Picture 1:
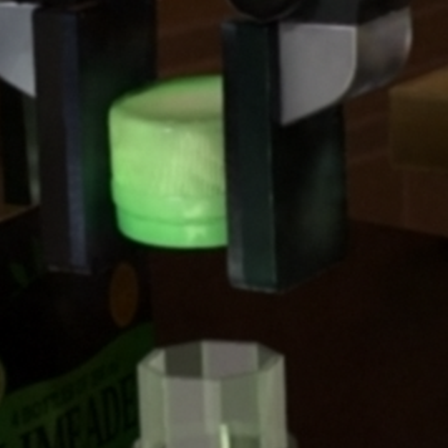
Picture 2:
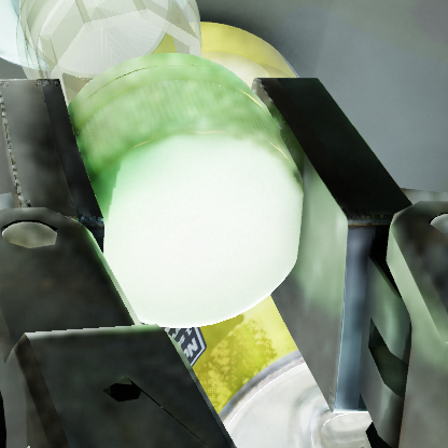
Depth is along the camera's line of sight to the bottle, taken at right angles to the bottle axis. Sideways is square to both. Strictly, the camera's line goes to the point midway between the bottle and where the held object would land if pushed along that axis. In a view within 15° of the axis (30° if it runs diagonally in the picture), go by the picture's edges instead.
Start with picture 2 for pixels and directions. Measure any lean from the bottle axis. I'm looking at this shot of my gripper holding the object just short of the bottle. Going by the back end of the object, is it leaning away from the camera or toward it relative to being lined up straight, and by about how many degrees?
Away from the camera, 4.3°
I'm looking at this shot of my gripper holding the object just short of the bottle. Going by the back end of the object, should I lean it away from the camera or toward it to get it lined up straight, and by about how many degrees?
Toward the camera, 4.3°
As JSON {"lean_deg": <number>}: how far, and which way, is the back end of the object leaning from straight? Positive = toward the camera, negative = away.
{"lean_deg": -4.3}
